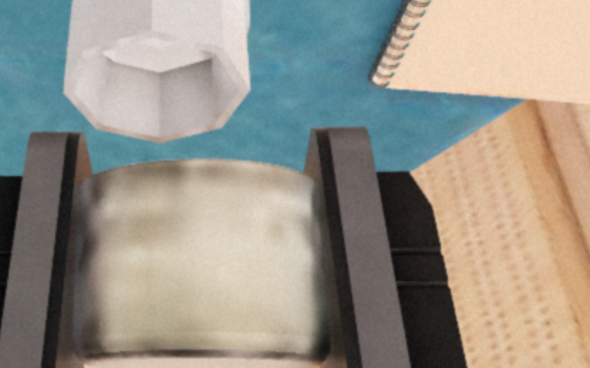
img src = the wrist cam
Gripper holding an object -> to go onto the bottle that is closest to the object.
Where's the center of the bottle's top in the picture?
(156, 91)
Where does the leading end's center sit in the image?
(197, 192)
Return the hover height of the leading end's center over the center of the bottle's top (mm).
14.7
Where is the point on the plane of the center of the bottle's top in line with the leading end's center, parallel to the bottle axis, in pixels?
(194, 102)
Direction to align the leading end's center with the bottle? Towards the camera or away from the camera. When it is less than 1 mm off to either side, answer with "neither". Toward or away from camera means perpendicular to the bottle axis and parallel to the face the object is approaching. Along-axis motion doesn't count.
towards
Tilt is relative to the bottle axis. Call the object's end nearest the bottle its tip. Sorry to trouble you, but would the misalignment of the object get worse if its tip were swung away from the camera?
No
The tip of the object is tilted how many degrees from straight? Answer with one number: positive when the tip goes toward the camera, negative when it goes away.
+16°
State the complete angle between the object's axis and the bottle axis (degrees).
16
